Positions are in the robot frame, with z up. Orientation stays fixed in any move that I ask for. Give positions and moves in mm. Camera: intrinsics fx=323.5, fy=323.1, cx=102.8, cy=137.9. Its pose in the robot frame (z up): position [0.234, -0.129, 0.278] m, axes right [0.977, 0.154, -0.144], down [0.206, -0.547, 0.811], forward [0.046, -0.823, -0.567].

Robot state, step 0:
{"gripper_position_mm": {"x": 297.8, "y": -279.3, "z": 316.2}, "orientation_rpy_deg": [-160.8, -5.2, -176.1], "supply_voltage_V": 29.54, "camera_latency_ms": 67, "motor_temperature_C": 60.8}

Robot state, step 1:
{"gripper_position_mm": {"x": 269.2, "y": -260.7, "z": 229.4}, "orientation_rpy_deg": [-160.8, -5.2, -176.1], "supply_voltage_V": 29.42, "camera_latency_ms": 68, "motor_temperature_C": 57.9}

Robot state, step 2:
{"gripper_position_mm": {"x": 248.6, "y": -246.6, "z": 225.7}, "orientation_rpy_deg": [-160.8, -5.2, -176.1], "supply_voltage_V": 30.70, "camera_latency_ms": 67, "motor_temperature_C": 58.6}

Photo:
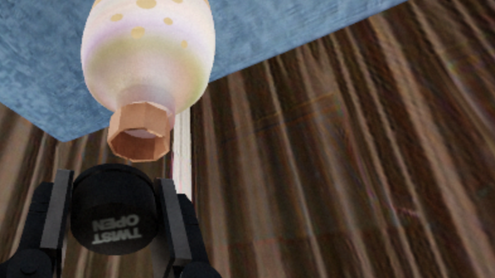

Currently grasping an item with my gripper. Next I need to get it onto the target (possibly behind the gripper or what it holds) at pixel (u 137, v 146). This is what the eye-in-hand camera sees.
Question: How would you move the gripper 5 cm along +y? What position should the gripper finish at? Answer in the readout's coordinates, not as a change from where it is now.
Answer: {"x": 248.6, "y": -196.6, "z": 225.7}
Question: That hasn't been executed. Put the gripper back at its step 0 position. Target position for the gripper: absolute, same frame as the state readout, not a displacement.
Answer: {"x": 297.8, "y": -279.3, "z": 316.2}
